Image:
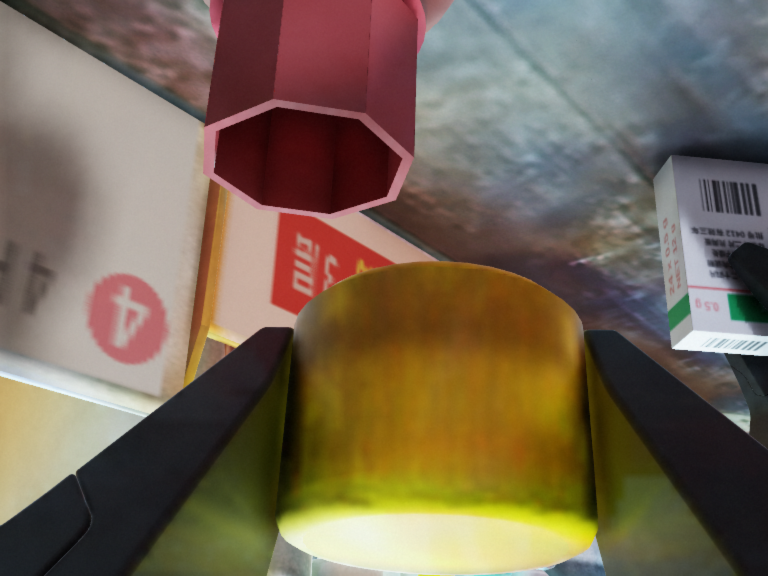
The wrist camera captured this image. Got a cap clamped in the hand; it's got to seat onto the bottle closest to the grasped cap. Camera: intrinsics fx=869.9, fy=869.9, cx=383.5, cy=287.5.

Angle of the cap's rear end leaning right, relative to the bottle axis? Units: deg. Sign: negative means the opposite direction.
0

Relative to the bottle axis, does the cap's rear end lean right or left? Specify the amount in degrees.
0°

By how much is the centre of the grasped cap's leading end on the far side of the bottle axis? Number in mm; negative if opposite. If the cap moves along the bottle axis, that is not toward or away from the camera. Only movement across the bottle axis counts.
-1.4

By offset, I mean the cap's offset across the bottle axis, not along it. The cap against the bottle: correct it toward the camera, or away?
away

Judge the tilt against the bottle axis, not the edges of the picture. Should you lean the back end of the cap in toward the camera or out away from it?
away
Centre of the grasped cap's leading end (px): (437,324)
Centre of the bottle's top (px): (306,165)
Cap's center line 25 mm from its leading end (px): (434,534)
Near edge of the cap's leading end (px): (452,254)
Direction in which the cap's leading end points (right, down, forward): [0.04, -0.88, 0.48]
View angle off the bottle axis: 58°
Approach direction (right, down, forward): [0.04, -0.91, 0.42]
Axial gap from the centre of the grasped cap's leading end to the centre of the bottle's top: 22.3 mm
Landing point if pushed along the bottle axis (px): (439,167)
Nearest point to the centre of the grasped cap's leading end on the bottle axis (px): (292,321)
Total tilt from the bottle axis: 4°
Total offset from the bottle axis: 17.6 mm
